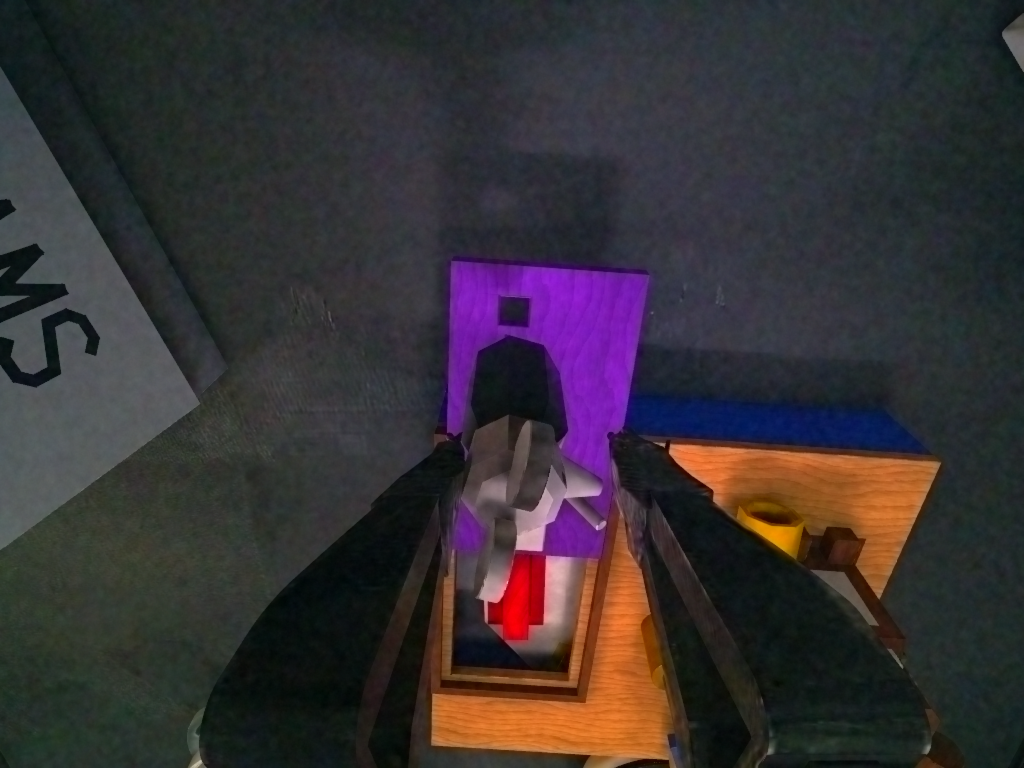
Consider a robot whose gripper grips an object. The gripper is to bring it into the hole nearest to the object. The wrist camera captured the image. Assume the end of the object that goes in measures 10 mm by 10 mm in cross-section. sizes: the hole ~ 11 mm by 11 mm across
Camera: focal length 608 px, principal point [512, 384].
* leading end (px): [514, 346]
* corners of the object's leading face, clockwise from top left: [506, 332], [529, 338], [522, 359], [499, 353]
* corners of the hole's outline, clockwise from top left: [500, 296], [531, 298], [528, 327], [498, 325]
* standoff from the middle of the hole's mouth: 24.8 mm
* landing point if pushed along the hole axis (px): [515, 321]
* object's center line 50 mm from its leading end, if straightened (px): [511, 417]

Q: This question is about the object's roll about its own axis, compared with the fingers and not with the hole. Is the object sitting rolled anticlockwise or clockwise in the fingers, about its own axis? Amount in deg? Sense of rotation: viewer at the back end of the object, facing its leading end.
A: clockwise, 18 deg

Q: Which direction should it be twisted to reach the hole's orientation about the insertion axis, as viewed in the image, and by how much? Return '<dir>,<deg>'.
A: counterclockwise,12

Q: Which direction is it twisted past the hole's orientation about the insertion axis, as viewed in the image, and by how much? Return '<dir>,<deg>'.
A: clockwise,12

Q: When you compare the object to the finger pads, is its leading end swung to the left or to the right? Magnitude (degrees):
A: left, 1 deg

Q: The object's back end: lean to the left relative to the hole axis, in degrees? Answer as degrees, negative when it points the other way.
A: -1

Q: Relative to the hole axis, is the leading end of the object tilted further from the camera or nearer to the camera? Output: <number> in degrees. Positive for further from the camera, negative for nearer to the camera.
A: -1

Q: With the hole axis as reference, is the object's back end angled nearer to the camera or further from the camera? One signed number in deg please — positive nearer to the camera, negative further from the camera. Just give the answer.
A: -1

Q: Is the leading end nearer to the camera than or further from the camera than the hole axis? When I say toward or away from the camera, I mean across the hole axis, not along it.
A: further
